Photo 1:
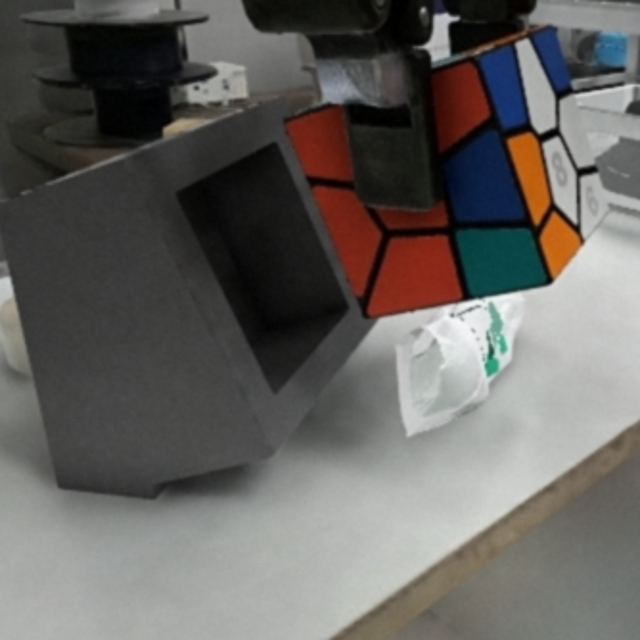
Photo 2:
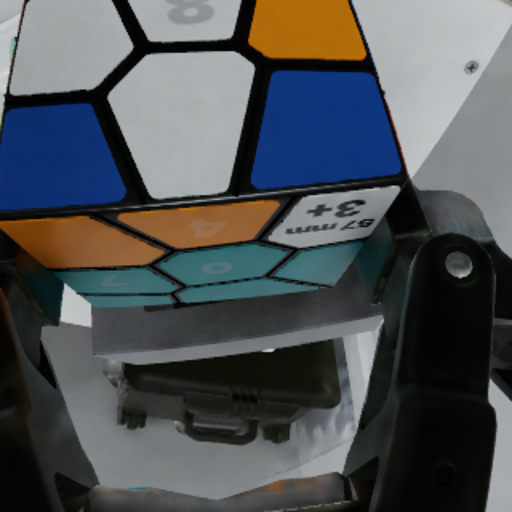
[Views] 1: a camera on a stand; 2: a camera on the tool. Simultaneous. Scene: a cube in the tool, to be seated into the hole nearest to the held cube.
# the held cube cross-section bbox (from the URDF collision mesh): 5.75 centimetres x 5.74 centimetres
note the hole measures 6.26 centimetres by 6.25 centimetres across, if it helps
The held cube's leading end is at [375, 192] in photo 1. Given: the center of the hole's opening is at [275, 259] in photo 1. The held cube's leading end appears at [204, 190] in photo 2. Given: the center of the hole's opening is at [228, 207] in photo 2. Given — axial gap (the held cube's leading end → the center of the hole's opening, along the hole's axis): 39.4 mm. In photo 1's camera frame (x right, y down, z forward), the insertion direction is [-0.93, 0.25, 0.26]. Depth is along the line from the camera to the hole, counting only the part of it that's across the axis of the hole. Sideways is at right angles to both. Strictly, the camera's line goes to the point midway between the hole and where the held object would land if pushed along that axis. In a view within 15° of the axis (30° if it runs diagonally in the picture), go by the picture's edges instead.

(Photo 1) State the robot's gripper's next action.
Swing the cube's rear end 2° toward the top of the picture and 10° to the far side, pivoting on its leading end. Shift the cube 10.3 mm toward the bottom of the picture and 2.4 mm to the far side. Then push it straight in.
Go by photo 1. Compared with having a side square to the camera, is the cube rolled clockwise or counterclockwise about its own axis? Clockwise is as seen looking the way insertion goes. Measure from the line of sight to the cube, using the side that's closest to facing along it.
Counterclockwise
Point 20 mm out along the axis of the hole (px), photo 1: [332, 242]
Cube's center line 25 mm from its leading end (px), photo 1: [448, 172]
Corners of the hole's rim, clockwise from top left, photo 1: [174, 192], [276, 140], [350, 309], [274, 396]
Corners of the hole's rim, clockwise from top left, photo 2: [136, 145], [303, 109], [340, 281], [144, 312]
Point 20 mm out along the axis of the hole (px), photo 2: [215, 183]
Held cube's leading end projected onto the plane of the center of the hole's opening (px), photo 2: [233, 237]
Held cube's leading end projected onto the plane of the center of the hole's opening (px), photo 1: [260, 228]
